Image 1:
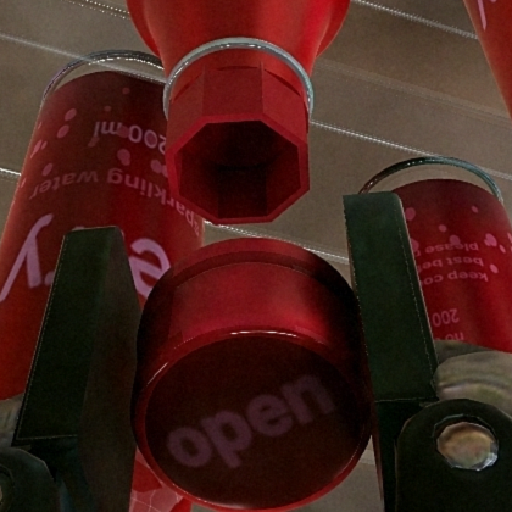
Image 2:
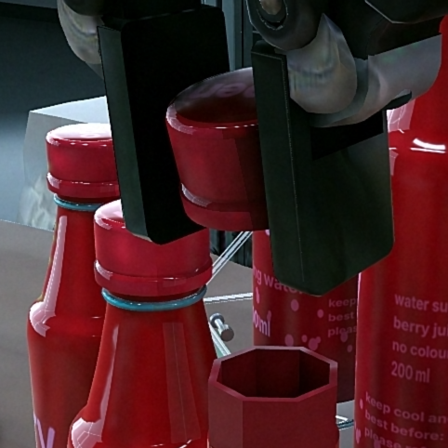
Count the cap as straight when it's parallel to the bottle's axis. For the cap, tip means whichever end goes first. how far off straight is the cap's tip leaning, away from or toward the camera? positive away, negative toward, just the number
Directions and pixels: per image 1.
+14°
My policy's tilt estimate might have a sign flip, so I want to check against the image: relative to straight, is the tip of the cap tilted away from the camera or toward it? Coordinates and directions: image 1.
The tip is tilted away from the camera.
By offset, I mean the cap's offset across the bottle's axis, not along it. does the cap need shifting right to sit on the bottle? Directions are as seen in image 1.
no
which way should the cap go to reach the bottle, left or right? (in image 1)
left
